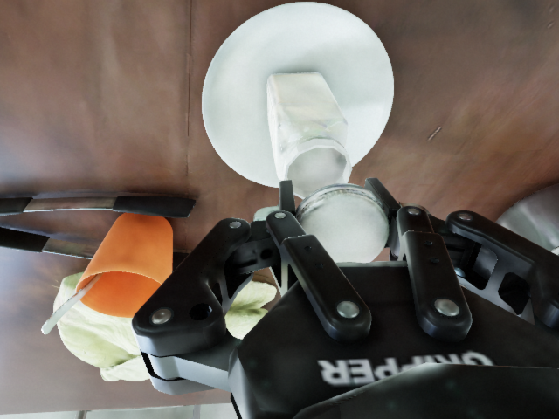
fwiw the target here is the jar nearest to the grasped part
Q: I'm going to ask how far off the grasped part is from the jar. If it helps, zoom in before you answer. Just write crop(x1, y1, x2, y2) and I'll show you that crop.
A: crop(210, 100, 410, 300)
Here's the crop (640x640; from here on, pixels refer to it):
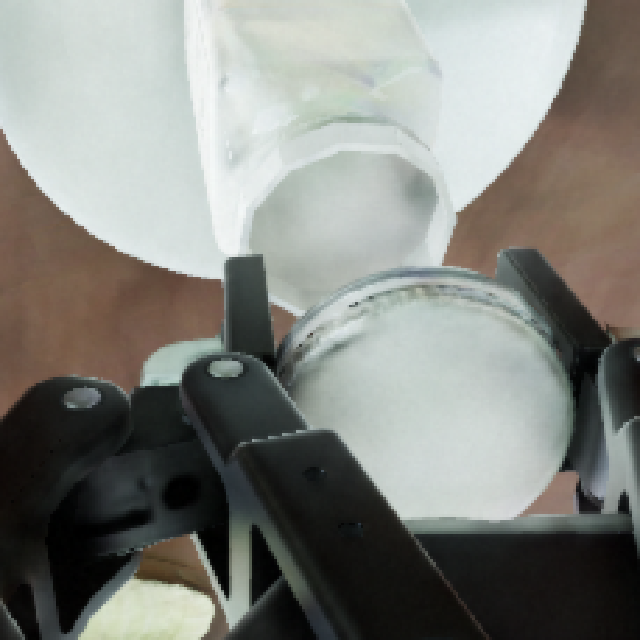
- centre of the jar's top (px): (346, 237)
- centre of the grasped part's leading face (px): (411, 399)
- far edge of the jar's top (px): (371, 312)
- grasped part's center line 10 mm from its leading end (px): (423, 437)
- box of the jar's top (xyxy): [238, 142, 454, 319]
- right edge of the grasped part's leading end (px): (559, 354)
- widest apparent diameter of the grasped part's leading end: 303 px
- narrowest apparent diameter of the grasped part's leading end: 250 px
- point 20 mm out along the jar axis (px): (371, 312)
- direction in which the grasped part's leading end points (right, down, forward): [-0.01, -0.48, 0.88]
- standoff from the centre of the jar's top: 0.0374 m
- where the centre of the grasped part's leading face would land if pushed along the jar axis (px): (360, 246)
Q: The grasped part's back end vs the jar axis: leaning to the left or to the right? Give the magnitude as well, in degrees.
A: 0 degrees
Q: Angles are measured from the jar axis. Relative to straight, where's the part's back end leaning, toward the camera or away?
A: It's leaning toward the camera.
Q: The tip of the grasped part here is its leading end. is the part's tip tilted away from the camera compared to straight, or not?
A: yes
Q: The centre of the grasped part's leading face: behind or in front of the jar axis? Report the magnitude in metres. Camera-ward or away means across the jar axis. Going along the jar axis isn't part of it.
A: behind, 0.0030 m
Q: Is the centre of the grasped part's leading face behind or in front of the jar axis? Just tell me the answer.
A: behind
